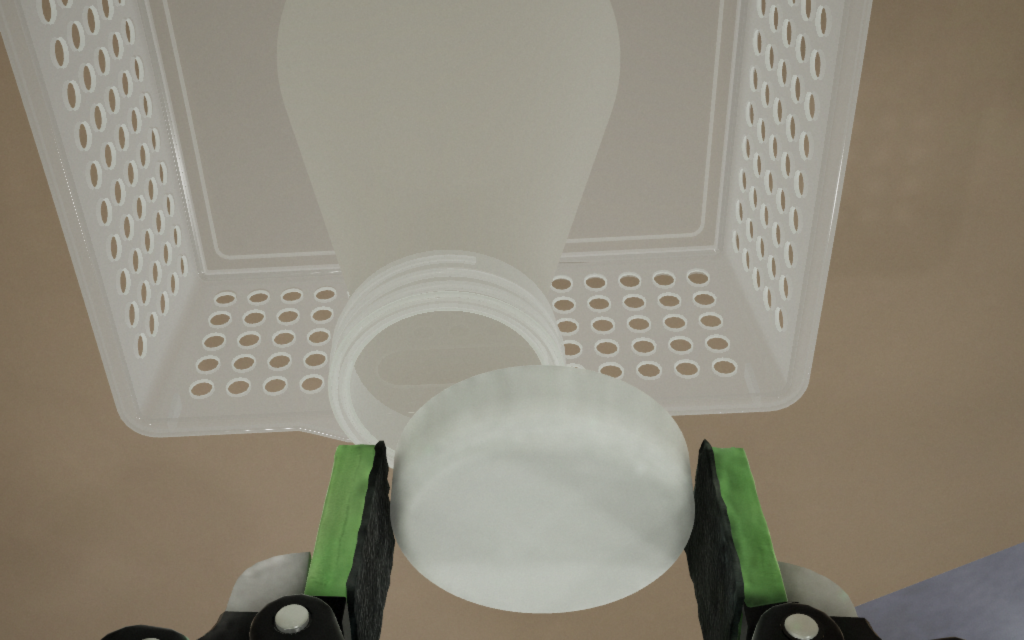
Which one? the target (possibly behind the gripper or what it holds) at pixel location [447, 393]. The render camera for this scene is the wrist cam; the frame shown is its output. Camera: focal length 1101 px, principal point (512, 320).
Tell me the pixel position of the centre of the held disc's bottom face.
(541, 467)
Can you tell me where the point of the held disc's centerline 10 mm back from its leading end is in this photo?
(541, 511)
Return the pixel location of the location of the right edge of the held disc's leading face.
(688, 467)
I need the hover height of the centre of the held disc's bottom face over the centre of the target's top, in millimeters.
16.1 mm
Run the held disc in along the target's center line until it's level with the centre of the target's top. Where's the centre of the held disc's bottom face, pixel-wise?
(535, 410)
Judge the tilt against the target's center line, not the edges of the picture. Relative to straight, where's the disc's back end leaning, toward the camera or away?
It's leaning away from the camera.
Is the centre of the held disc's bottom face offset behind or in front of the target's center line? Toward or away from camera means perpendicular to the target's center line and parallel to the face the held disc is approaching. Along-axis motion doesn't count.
behind
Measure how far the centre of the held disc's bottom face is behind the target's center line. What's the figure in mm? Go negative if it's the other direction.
5.1
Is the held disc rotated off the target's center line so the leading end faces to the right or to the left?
right
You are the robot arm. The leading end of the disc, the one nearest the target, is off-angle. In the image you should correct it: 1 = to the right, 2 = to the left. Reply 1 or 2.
2
